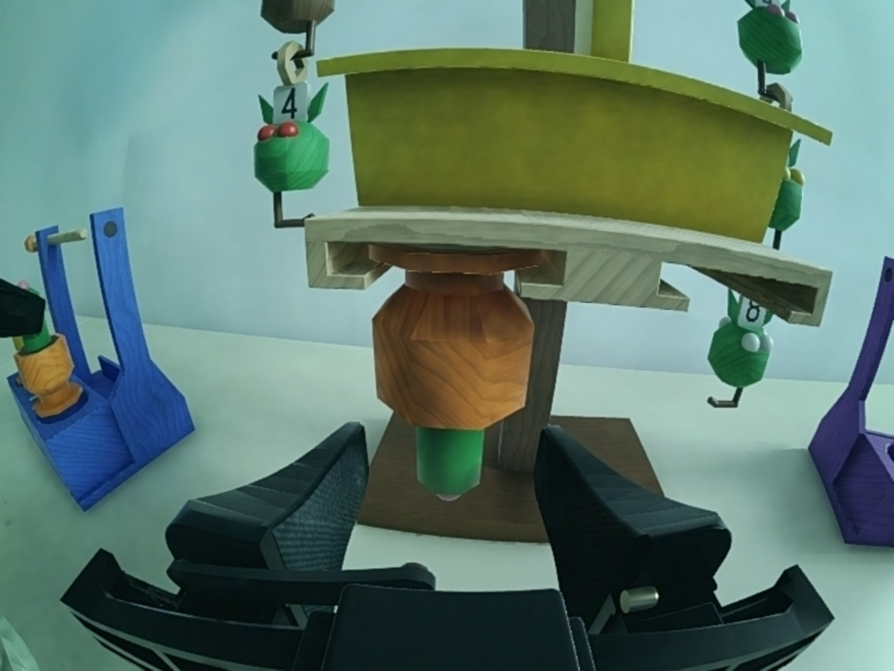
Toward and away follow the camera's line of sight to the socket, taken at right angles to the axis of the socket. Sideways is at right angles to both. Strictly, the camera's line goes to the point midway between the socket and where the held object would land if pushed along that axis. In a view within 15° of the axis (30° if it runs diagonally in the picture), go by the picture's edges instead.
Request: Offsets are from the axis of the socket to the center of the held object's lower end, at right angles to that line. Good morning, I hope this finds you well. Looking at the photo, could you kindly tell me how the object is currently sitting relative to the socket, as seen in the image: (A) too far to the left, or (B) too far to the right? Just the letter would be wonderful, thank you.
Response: A
